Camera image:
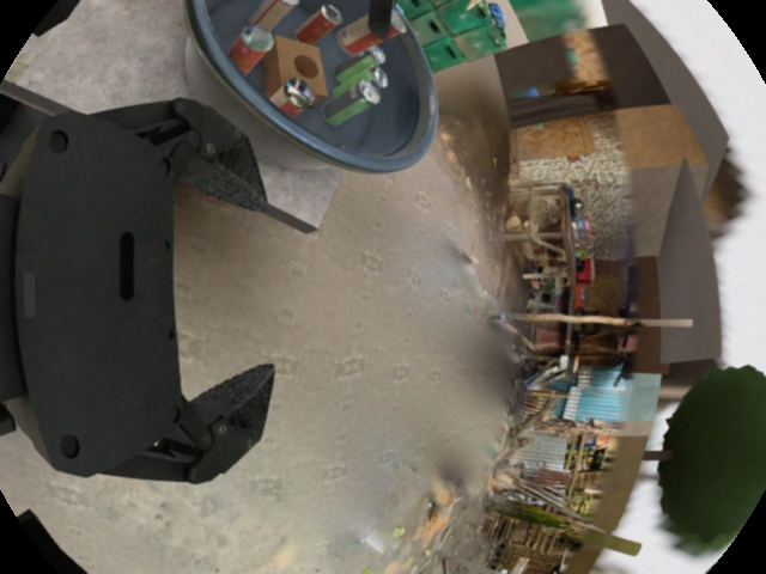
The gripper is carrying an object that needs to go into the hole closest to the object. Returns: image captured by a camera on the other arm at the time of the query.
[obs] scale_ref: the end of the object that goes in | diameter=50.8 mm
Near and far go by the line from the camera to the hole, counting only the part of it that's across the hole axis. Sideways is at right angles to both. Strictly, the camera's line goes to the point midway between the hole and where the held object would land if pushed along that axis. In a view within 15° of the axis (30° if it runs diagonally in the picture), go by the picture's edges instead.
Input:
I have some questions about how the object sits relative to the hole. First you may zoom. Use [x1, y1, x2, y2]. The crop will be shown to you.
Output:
[270, 0, 430, 160]
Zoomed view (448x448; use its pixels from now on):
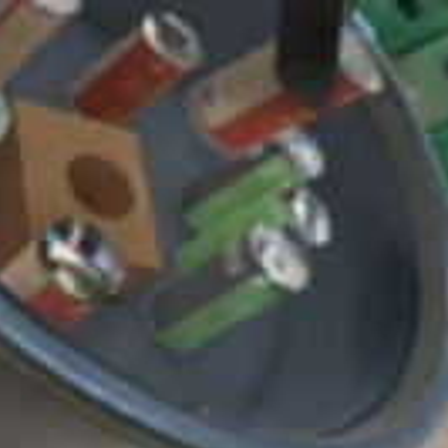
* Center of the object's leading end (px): (217, 119)
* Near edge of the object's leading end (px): (200, 132)
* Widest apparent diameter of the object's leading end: 85 px
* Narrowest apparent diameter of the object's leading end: 41 px
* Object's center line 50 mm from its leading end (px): (292, 79)
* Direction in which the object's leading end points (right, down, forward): [-0.82, 0.03, 0.57]
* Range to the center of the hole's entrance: 55.5 cm
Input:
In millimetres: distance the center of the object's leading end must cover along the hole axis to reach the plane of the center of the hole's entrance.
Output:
Unclear at this size: about 81 to 137 mm. A closer look would settle it.
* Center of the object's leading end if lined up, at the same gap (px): (203, 107)
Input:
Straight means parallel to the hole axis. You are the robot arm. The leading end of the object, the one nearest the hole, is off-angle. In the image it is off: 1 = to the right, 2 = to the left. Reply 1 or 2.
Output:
2
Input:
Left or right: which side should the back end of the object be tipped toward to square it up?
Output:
Left
